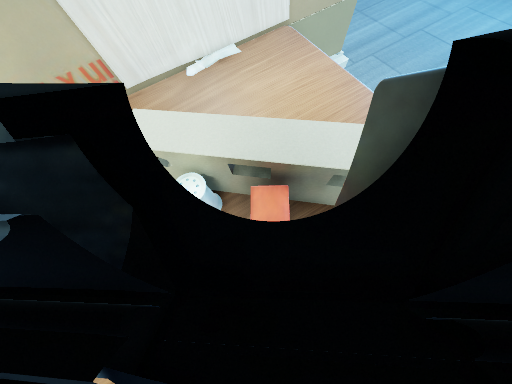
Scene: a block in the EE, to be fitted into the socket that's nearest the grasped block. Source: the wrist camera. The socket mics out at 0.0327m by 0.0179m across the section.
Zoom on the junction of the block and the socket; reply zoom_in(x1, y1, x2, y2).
zoom_in(180, 110, 320, 250)
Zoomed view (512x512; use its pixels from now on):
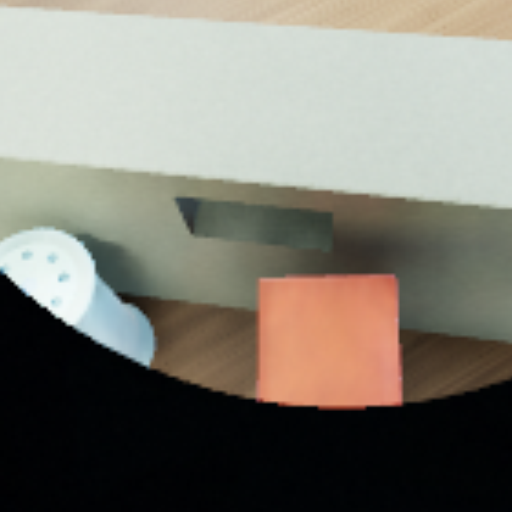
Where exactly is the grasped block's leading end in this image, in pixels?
(326,282)
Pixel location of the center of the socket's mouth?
(256,225)
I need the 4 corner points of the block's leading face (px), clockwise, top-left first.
(257,277), (396,274), (389,287), (264,289)
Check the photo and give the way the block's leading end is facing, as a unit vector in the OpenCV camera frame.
[-0.01, -0.99, 0.17]
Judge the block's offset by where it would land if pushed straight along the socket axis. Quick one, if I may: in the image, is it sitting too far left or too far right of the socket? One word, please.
right
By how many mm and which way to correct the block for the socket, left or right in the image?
16.9 mm left
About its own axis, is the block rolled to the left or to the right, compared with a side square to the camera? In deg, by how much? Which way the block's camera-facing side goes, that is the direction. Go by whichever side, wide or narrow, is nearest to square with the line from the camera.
0°
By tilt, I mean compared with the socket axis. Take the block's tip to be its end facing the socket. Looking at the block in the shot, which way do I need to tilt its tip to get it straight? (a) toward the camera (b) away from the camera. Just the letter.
b
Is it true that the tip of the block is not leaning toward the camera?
No
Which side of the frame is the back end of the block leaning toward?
Right
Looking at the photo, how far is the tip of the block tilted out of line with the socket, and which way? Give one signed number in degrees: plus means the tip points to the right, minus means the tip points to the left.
-10°
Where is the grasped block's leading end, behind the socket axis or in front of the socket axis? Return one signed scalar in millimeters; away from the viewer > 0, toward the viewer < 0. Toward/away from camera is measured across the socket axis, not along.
4.1
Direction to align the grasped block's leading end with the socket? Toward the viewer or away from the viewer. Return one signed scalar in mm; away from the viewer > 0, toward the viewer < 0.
-4.1
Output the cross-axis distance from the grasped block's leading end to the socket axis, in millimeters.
17.3
